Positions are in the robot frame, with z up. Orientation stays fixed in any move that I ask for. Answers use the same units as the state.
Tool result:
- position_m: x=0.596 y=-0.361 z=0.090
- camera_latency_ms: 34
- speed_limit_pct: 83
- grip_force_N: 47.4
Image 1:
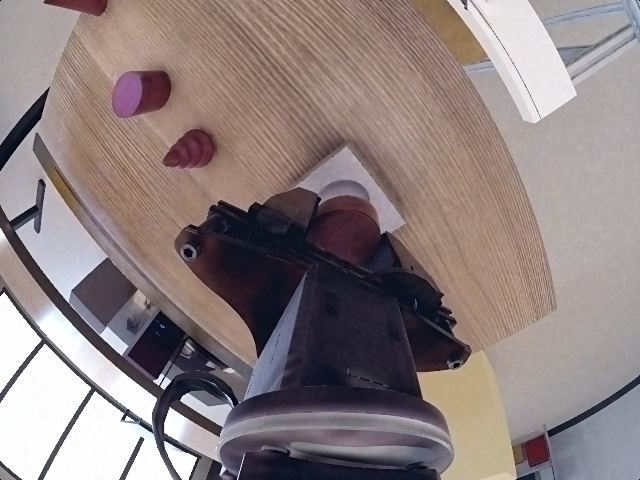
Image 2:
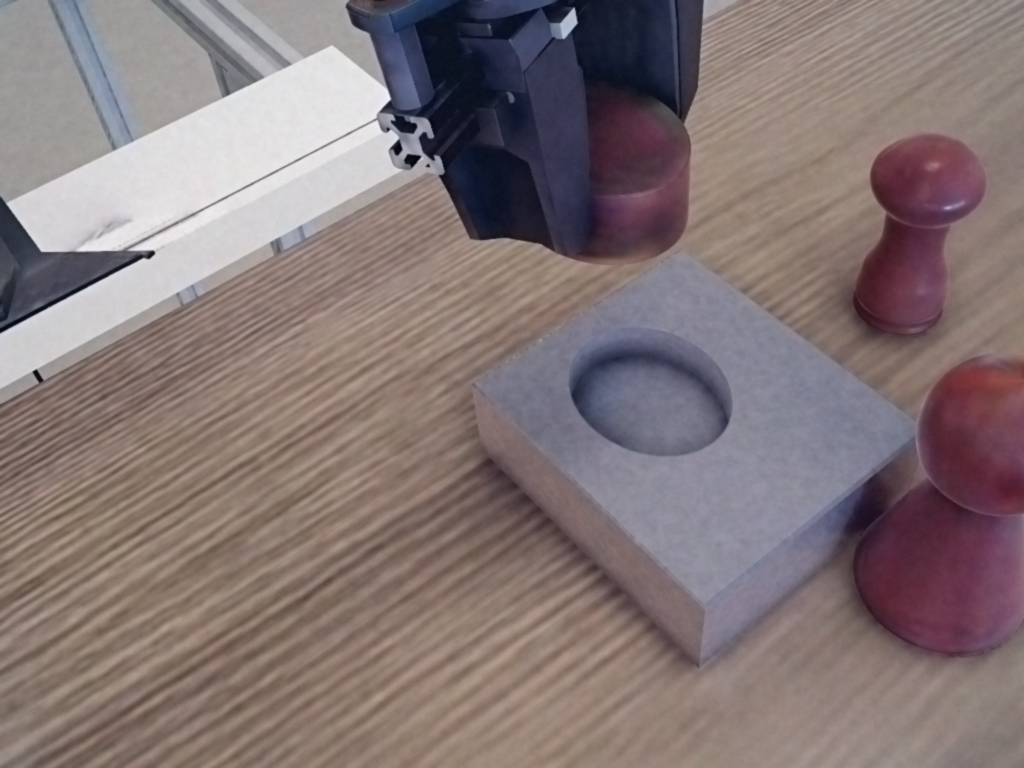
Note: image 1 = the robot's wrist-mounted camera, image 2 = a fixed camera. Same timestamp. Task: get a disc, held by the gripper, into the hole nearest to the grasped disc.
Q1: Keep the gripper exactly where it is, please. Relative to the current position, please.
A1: x=0.000 y=0.000 z=0.000
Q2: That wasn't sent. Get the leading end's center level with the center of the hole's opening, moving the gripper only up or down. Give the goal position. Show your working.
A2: Now at x=0.596 y=-0.361 z=0.090
Move by x=0.000 y=0.000 z=-0.055
x: 0.596 + 0.000 = 0.596
y: -0.361 + 0.000 = -0.361
z: 0.090 - 0.055 = 0.035
So: x=0.596 y=-0.361 z=0.035
